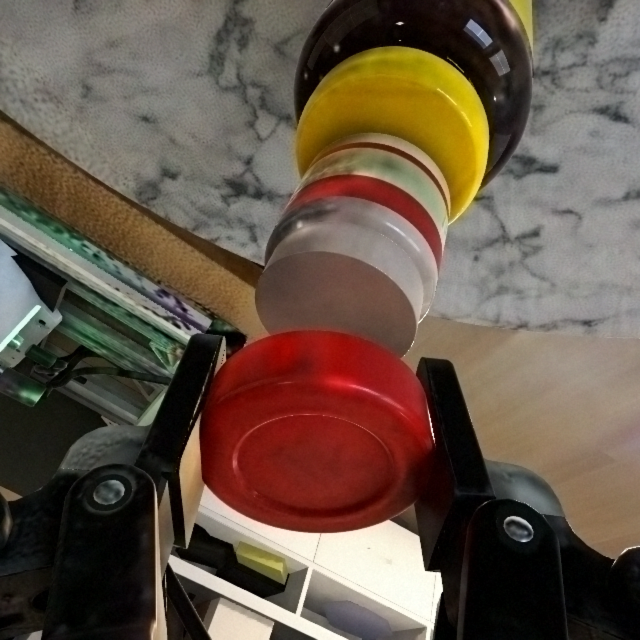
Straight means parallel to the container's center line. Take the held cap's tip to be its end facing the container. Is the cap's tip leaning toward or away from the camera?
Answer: It's leaning away from the camera.
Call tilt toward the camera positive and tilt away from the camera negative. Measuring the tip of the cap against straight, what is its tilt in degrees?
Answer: -11°
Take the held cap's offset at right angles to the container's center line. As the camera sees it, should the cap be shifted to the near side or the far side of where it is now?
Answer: the far side
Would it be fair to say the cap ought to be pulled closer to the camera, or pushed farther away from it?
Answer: pushed
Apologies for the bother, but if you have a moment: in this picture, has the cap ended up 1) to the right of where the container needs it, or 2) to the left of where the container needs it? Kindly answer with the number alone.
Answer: 1
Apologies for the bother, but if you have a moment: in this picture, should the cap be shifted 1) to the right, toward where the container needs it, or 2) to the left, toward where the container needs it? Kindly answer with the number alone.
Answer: 2
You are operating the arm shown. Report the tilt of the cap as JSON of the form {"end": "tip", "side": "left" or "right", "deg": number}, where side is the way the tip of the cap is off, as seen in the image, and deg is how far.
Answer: {"end": "tip", "side": "left", "deg": 10}
